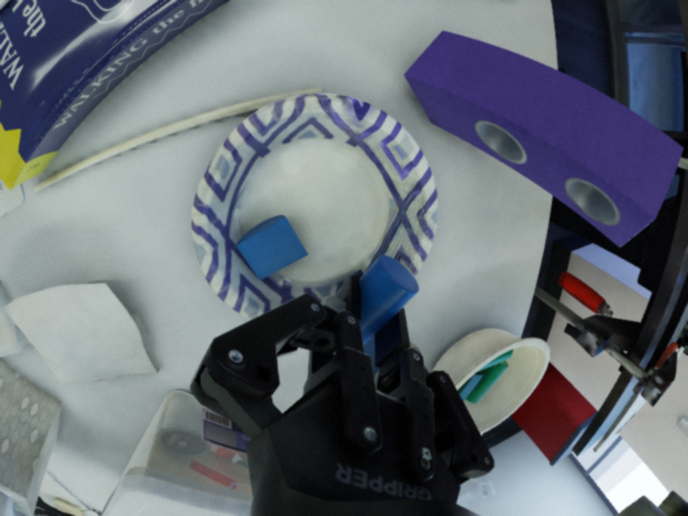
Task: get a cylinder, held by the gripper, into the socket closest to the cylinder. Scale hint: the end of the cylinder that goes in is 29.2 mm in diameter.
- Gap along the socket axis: 93.0 mm
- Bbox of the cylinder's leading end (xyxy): [379, 254, 419, 292]
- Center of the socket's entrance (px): (500, 142)
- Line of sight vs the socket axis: 66.5 degrees
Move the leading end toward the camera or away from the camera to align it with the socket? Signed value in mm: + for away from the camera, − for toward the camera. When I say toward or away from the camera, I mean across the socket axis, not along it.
-2.0
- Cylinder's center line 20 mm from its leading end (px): (377, 296)
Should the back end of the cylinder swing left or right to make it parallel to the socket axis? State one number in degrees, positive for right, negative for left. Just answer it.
+3.6
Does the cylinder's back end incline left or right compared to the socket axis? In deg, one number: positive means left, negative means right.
+3.6
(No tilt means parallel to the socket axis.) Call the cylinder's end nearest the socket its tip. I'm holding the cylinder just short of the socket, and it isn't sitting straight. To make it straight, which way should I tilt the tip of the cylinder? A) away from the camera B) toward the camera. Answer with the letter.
A
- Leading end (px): (400, 272)
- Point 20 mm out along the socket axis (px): (481, 169)
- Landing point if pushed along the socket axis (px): (499, 143)
